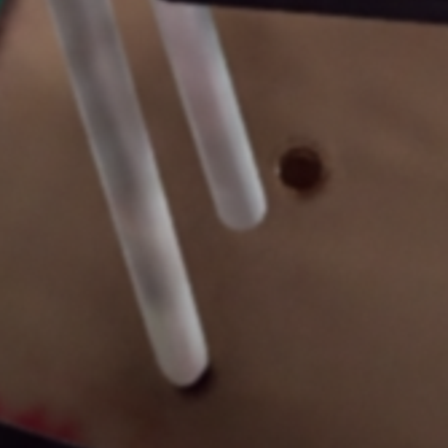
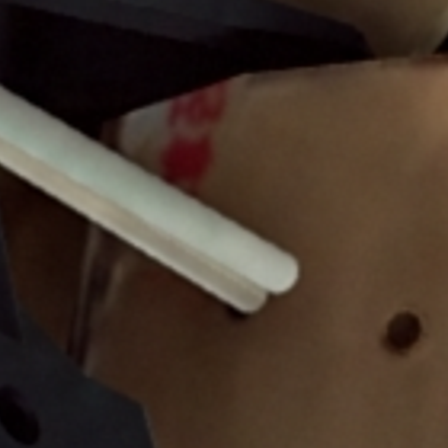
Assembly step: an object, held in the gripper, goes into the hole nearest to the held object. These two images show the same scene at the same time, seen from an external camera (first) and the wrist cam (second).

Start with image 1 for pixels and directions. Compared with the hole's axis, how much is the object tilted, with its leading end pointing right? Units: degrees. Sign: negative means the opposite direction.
+3.8
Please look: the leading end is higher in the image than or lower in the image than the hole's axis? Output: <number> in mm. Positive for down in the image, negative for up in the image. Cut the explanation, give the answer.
+6.9
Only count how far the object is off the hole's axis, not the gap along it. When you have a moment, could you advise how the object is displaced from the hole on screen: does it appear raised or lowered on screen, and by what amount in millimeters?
Lowered, 6.9 mm
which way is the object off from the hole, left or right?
left
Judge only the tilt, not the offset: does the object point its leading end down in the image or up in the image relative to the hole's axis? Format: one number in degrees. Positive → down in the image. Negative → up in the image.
-0.5
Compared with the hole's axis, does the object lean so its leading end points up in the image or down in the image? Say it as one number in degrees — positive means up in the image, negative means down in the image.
+0.5
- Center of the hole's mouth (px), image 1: x=300, y=169
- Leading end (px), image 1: x=242, y=208
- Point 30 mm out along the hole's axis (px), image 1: x=300, y=85
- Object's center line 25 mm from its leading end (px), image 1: x=222, y=143
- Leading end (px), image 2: x=284, y=275
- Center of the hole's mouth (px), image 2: x=404, y=330
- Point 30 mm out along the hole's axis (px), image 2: x=239, y=247
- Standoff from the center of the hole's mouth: 11.2 mm
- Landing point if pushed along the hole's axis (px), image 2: x=342, y=304
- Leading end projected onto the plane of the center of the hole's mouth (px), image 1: x=243, y=237
